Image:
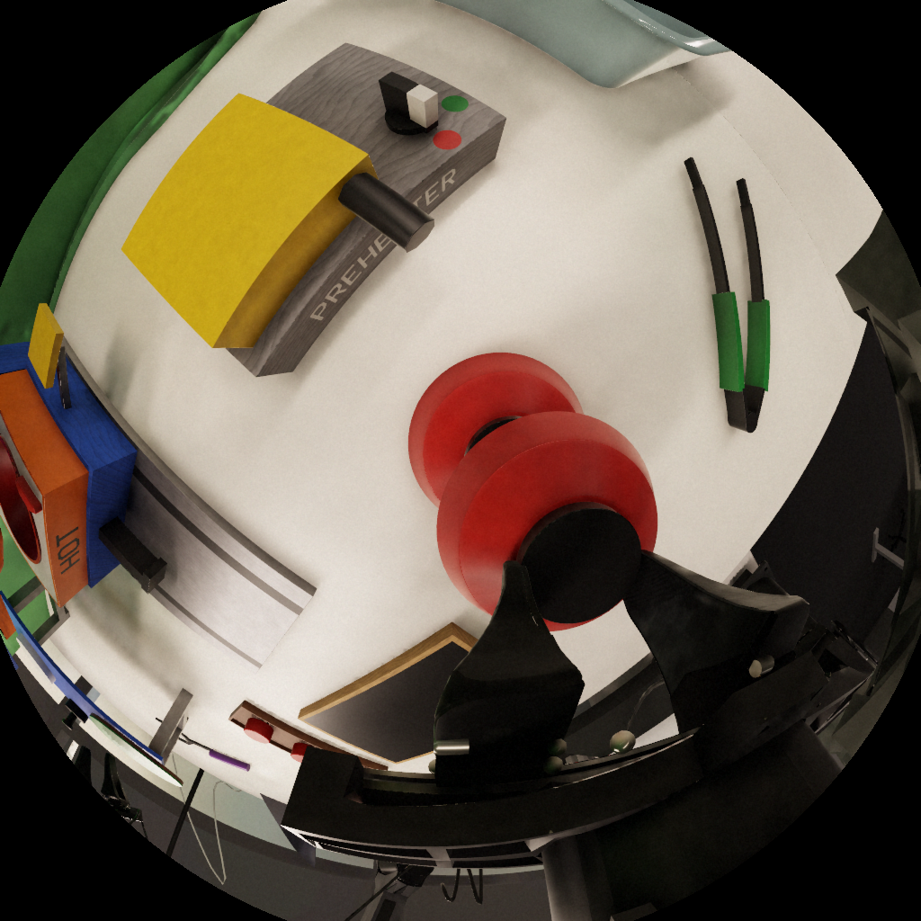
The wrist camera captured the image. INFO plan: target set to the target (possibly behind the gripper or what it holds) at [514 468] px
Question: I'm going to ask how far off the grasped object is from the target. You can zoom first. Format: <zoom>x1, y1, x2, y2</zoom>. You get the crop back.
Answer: <zoom>300, 350, 690, 740</zoom>
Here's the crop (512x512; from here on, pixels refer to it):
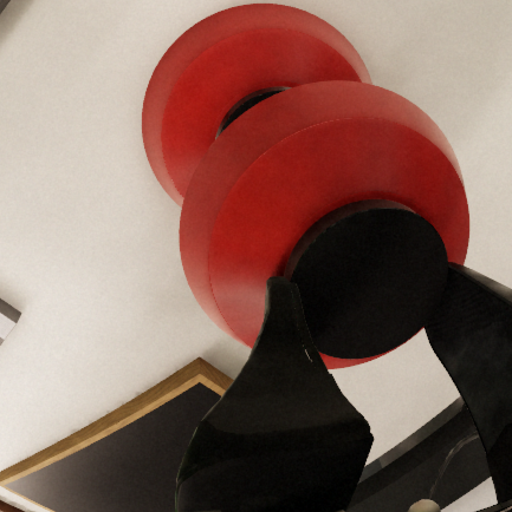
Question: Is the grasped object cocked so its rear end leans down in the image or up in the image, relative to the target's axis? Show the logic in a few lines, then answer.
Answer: Leading end at (333, 236)
30 mm back along its center line: (361, 273)
If it were straight, that would be at (362, 285)
The difference has a component of 11.4 px up in the image
At about 2.92 px/mm, that's 11.4 / 2.92 = 3.9 mm
Its rear end leans asin(3.9 / 30) = 7° that way, so its leading end points down in the image
So: Up
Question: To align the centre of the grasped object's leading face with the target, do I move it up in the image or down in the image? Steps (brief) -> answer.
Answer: Leading end at (333, 236), target at (281, 155)
Gap along the axis ≈ 16.3 mm
Pushed straight on, it lands at (321, 215)
Its miss has a component of 61.9 px down in the image
Scale that way ≈ 2.55 px/mm
Offset = 61.9 / 2.55 = 24.3 mm
So: Up
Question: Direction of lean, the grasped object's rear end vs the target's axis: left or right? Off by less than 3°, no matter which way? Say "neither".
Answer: neither
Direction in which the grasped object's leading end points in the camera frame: [-0.01, -0.17, 0.99]
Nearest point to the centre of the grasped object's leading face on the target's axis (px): (291, 171)
